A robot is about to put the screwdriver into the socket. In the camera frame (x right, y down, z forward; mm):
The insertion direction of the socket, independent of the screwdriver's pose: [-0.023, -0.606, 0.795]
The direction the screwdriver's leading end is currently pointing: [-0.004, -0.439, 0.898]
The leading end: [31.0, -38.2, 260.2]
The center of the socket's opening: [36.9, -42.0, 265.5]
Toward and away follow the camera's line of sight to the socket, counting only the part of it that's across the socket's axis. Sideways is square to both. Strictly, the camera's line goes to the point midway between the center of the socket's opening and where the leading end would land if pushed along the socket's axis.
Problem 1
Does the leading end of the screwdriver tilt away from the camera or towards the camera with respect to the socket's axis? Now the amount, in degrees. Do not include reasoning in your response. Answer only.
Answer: 11° away

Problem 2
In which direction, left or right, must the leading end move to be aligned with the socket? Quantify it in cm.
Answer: 0.58 cm right

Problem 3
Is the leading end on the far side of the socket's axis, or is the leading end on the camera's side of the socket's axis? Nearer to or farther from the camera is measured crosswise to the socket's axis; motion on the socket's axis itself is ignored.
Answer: Camera's side
